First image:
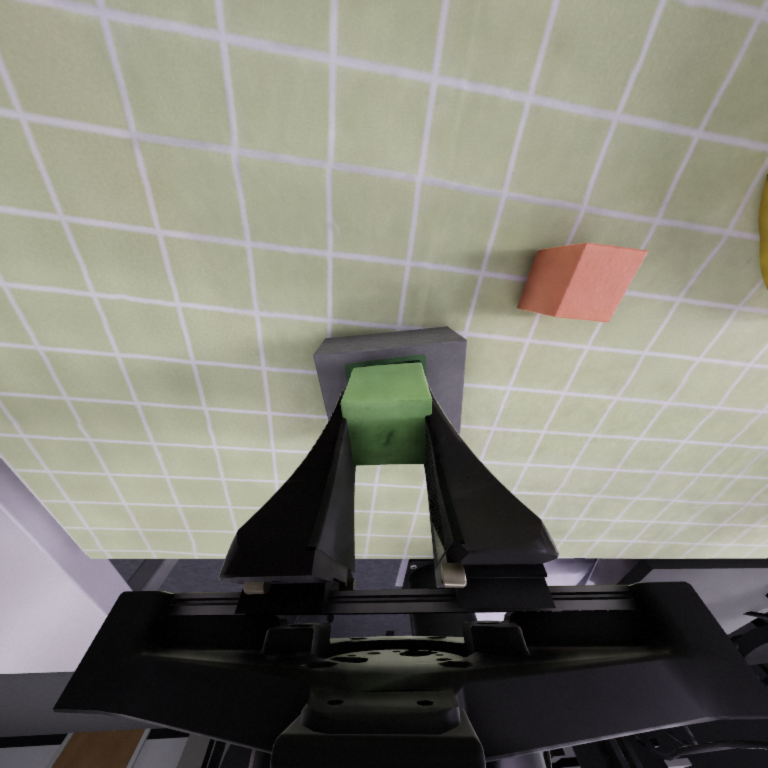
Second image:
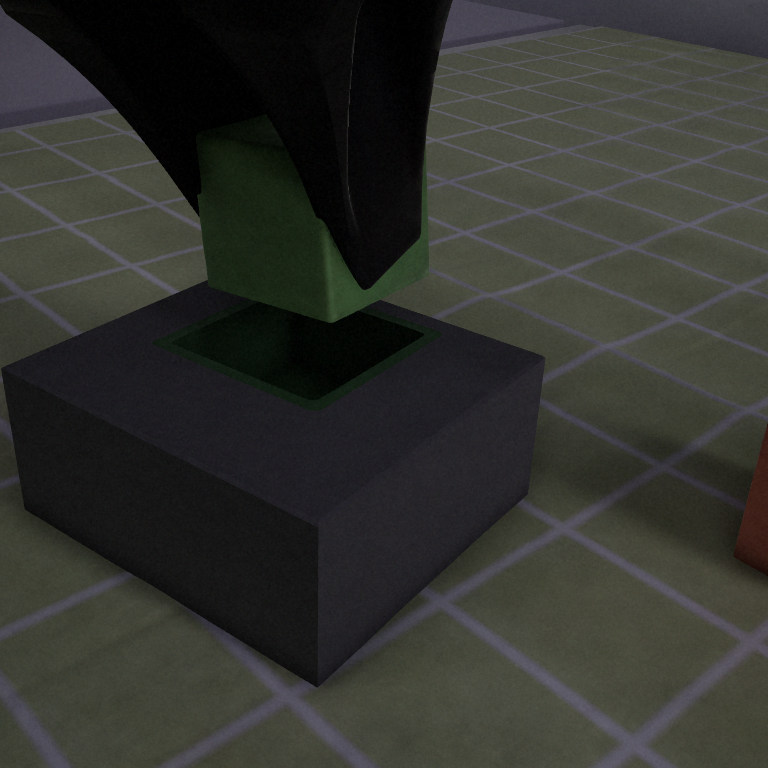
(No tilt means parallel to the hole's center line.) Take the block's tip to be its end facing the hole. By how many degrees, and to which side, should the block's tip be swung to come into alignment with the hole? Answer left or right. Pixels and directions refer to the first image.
4 degrees, left

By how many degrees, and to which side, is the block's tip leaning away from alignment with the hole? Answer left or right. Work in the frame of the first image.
4 degrees, right

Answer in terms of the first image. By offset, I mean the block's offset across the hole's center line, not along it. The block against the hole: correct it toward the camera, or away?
away
